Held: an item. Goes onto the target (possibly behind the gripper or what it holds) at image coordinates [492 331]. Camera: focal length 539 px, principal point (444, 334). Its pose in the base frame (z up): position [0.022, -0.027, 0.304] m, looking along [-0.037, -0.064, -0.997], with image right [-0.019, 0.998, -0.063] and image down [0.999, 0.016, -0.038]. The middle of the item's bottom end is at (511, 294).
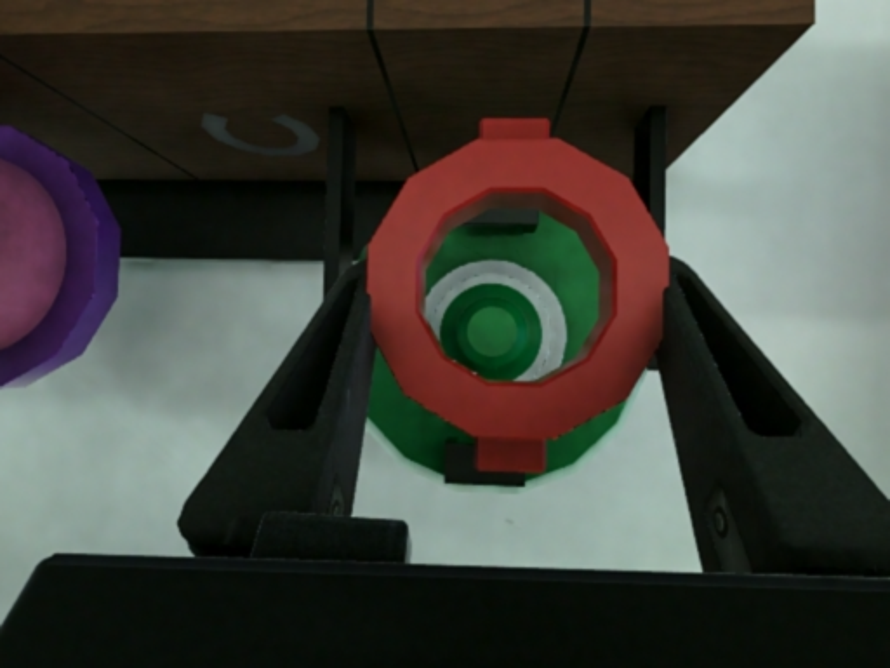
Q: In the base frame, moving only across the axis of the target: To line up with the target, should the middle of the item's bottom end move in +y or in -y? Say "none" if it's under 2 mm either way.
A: -y
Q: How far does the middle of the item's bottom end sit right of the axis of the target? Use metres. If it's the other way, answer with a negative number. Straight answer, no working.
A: +0.0037
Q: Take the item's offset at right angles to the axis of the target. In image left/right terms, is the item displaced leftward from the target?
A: No
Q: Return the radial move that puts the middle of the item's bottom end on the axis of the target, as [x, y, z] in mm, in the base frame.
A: [7.5, -3.5, 0.0]
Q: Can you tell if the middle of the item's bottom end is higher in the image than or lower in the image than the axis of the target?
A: Higher
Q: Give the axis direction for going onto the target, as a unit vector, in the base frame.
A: [0.00, 0.00, -1.00]
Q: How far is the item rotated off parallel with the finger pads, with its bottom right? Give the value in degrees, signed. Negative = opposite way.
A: -1
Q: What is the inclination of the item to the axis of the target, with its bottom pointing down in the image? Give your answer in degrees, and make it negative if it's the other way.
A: 0
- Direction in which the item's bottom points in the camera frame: [0.06, 0.05, 1.00]
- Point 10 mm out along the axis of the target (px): (493, 329)
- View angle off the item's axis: 8°
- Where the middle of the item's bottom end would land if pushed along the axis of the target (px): (505, 305)
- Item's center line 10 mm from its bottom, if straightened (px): (513, 289)
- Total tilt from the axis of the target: 1°
